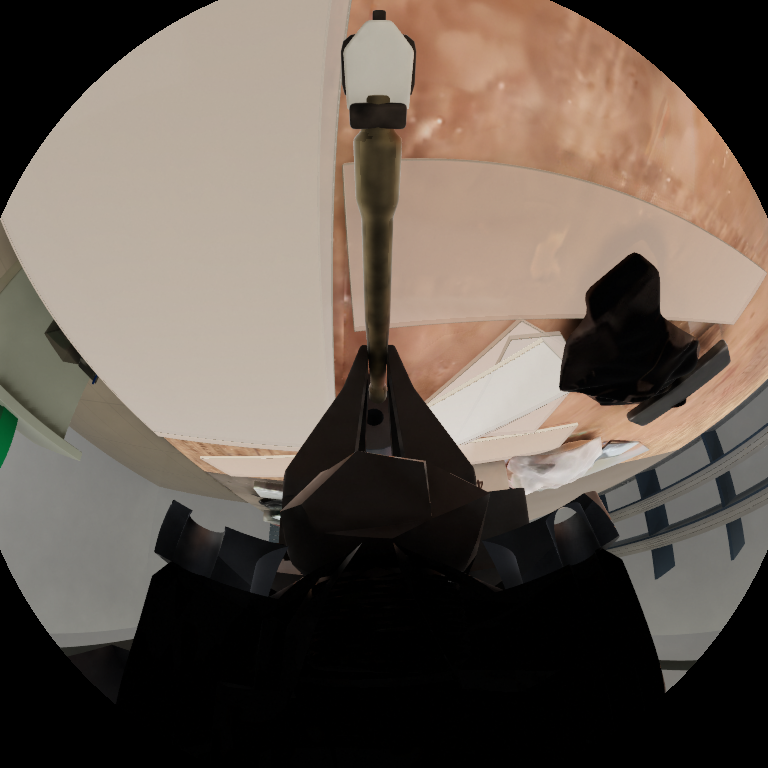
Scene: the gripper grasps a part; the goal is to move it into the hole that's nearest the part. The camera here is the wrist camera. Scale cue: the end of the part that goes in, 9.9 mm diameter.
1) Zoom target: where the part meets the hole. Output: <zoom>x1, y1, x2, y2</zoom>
<zoom>340, 350, 440, 450</zoom>
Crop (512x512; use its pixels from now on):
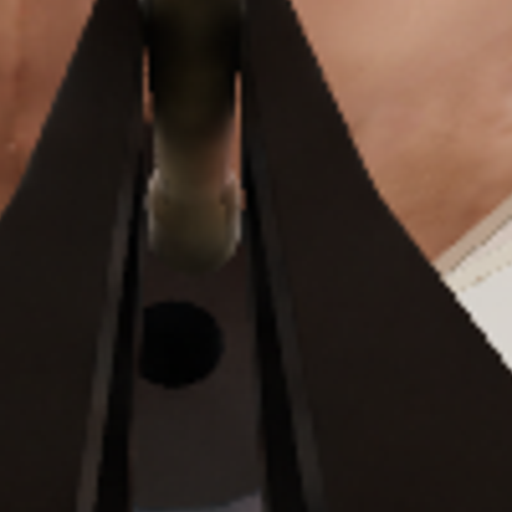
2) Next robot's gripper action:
Swing the part's tail end 4° away from the camera, pivoting on its leading end. Move the part 2.3 mm left and 2.6 mm toward the camera. Then guide it straight in.
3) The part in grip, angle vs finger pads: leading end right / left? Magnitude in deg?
0°
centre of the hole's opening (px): (174, 343)
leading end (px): (194, 238)
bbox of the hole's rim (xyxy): [123, 299, 224, 387]
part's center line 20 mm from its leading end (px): (193, 144)
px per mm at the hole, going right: 8.1
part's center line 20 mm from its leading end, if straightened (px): (196, 133)
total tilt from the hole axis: 4°
